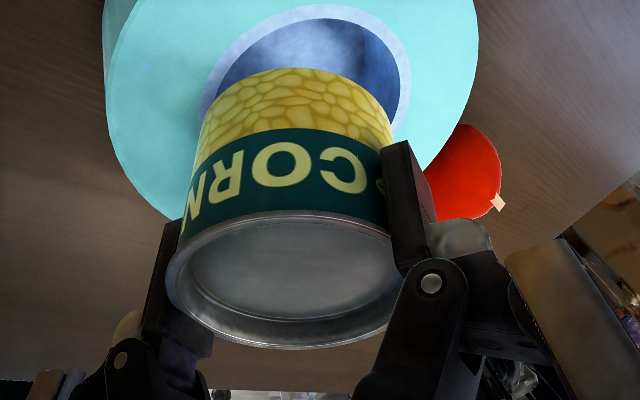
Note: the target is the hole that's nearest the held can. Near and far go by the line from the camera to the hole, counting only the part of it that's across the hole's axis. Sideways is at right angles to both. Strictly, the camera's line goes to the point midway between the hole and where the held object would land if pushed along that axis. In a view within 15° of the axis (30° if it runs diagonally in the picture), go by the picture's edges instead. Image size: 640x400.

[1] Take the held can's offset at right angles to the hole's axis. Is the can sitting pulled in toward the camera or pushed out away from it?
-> Pushed out away from the camera, 2.0 mm.
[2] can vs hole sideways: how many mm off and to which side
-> 9.3 mm, left
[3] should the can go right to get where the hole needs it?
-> yes
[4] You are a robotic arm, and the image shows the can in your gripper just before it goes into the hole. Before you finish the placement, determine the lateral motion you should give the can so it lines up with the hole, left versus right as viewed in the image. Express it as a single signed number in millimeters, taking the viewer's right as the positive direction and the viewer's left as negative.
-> +9.3 mm
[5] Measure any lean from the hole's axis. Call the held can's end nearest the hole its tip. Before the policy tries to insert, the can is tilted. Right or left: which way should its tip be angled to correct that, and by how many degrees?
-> Left, 18 degrees
